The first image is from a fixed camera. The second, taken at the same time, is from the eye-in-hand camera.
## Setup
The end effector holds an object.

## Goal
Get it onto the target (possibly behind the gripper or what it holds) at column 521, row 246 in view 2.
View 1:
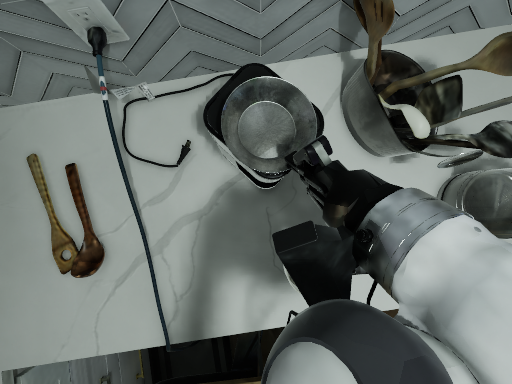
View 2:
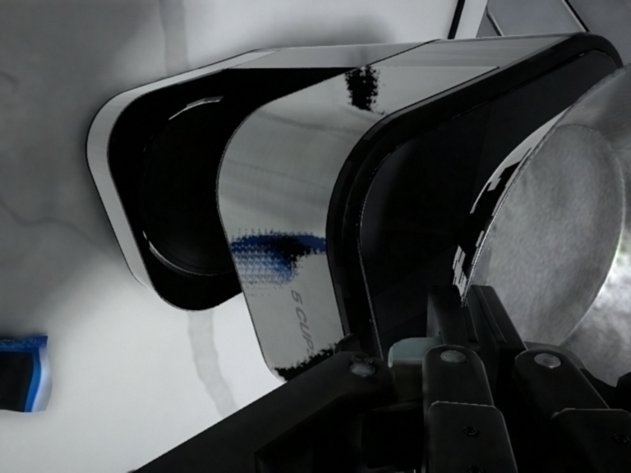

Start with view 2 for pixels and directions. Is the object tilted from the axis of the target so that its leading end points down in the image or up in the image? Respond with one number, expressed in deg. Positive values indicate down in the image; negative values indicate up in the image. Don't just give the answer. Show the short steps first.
Leading end at (539,251)
30 mm back along its center line: (624,283)
If it were straight, that would be at (628,273)
The difference has a component of 11.2 px down in the image
At about 3.35 px/mm, that's 11.2 / 3.35 = 3.3 mm
Its rear end leans asin(3.3 / 30) = 6° that way, so its leading end points up in the image
Answer: -6
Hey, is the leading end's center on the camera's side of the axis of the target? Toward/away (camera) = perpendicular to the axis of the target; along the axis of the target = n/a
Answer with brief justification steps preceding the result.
View 2: leading end at (539,251), target at (521,246)
View 1: leading end at (266,130), target at (263,121)
Let g be the gap along the axis, d the offset away from view 2's camera, and s the offset downward in view 2
s ≈ 0.1 mm
In view 2 it looks 6.1 mm out along the axis: 0.84 g + 0.54 d = 6.1
In view 1 it looks -12.9 mm out along the axis: 0.3 g + 0.91 d + 0.27 s = -12.9
Solving: g = 20.8 mm, d = -21.1 mm
Answer: yes
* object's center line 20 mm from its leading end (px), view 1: (268,126)
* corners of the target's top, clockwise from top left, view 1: (253,58), (329,122), (272,186), (197,119)
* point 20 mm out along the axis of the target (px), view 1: (263,117)
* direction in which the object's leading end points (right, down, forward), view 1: [-0.10, 0.09, 0.99]
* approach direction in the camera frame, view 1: [0.01, 0.07, 1.00]
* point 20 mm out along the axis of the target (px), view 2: (568,258)
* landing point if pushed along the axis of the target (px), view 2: (488,239)
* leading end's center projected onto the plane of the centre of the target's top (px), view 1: (266,134)
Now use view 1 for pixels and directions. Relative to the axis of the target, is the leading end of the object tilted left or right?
left
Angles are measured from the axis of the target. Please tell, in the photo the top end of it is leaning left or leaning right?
right
